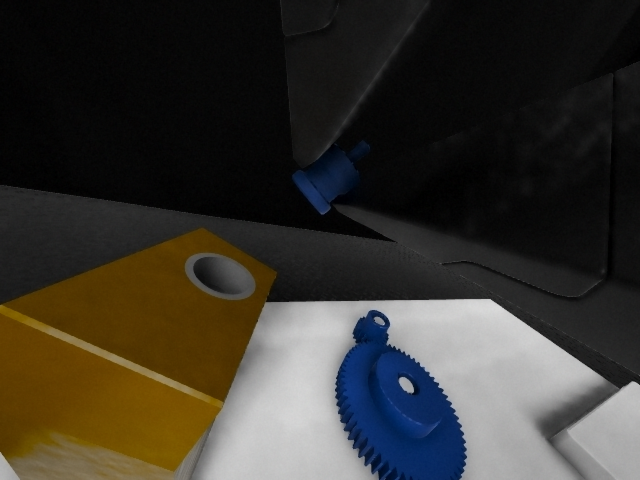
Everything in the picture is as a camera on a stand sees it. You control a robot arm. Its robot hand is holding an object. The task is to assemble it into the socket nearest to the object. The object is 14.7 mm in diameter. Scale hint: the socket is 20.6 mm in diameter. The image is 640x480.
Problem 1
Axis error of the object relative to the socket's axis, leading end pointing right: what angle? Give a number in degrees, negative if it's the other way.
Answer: -15

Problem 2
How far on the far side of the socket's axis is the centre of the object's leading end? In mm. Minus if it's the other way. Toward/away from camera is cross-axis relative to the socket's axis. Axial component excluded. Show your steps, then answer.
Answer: Leading end at (307, 196), socket at (223, 274)
Gap along the axis ≈ 41.7 mm
Pushed straight in, it lands at (239, 298)
Its miss has a component of 14.0 px toward the camera
Scale that way ≈ 1.74 px/mm
Offset = 14.0 / 1.74 = 8.0 mm
Answer: -8.0

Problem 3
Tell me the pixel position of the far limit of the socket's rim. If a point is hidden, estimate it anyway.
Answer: (232, 262)

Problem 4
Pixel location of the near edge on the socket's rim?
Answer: (211, 289)

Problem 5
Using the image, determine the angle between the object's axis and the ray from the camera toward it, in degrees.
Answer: 87°

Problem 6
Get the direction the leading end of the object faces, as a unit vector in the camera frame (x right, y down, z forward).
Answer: [-0.77, 0.62, 0.15]

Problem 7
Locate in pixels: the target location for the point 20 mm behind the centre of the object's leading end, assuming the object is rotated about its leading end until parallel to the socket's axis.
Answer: (347, 136)

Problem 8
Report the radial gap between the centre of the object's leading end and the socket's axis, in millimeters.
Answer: 12.1 mm
